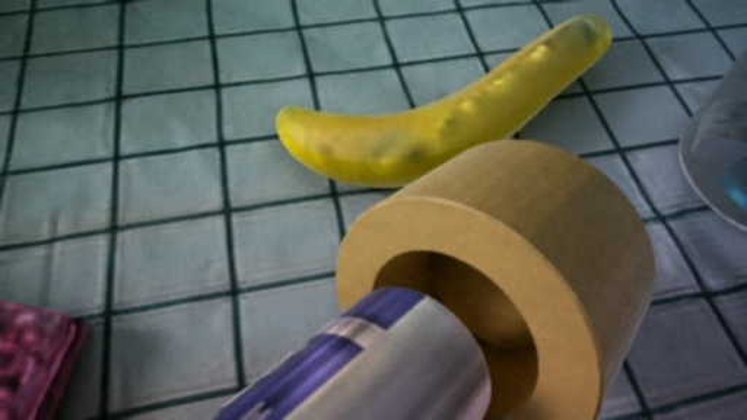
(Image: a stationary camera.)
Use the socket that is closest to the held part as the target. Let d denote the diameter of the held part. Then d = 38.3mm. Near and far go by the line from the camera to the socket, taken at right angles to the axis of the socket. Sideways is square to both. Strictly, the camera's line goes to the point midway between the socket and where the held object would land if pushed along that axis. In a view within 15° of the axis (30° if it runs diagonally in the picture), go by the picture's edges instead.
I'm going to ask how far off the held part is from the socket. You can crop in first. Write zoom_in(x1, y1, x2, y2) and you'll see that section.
zoom_in(330, 60, 690, 420)
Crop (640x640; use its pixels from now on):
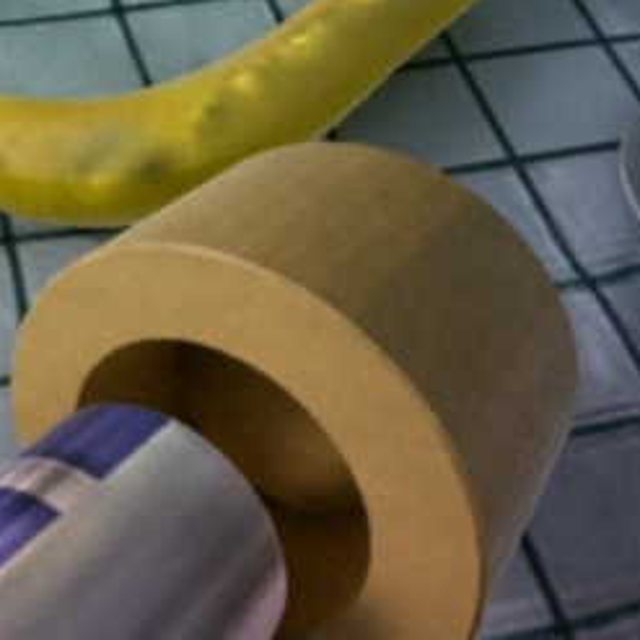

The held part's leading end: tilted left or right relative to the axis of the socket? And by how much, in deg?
right, 1 deg

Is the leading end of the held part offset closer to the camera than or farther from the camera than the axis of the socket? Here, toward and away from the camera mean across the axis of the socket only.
farther
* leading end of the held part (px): [167, 518]
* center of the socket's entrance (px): [206, 490]
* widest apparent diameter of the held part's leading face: 282 px
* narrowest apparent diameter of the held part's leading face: 168 px
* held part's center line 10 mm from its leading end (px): [123, 563]
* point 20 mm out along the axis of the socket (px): [115, 587]
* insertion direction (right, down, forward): [0.61, -0.37, 0.70]

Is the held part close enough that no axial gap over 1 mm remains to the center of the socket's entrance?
yes
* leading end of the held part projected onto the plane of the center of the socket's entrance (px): [168, 516]
